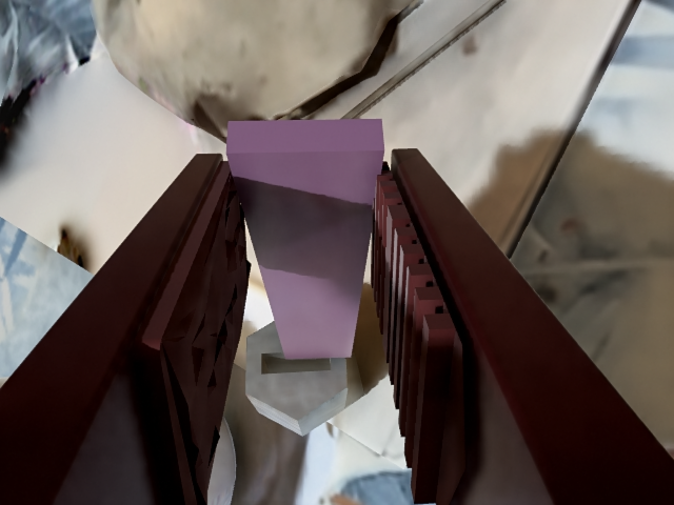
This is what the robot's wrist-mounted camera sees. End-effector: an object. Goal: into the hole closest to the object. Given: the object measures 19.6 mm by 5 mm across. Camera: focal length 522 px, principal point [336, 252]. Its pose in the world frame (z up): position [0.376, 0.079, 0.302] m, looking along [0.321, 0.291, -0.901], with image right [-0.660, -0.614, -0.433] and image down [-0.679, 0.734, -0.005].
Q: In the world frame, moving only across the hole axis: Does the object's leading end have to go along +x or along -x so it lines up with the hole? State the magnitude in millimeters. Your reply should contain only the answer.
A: +x, 2.2 mm

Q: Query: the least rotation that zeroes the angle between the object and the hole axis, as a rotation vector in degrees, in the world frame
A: [0, 0, 0]

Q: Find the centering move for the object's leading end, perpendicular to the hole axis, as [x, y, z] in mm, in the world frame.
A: [2.2, 5.6, 4.1]

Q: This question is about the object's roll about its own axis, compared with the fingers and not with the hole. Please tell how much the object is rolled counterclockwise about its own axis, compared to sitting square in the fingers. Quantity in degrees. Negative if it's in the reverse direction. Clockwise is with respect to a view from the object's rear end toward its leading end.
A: -1

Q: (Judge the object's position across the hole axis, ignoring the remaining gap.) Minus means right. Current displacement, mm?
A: -6.7 mm

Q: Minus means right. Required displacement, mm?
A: 6.7 mm

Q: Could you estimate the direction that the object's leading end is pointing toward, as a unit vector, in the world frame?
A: [0.01, 0.59, -0.81]

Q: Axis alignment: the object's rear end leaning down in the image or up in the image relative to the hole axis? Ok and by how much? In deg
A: 0 deg

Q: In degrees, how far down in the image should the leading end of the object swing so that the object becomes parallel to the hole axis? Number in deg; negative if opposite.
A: 0

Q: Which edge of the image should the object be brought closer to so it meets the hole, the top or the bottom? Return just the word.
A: bottom
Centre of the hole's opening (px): [296, 361]
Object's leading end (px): [318, 349]
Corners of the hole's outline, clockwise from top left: [261, 353], [329, 349], [330, 370], [261, 374]
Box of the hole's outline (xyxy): [261, 349, 330, 374]
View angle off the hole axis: 15 deg
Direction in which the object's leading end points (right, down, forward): [-0.02, 0.43, 0.90]

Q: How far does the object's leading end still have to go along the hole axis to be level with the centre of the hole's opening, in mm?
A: Can't tell exactly when looking along the axis: probably 0 to 14 mm. A side view would help.
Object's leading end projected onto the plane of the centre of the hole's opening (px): [318, 352]
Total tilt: 0 deg
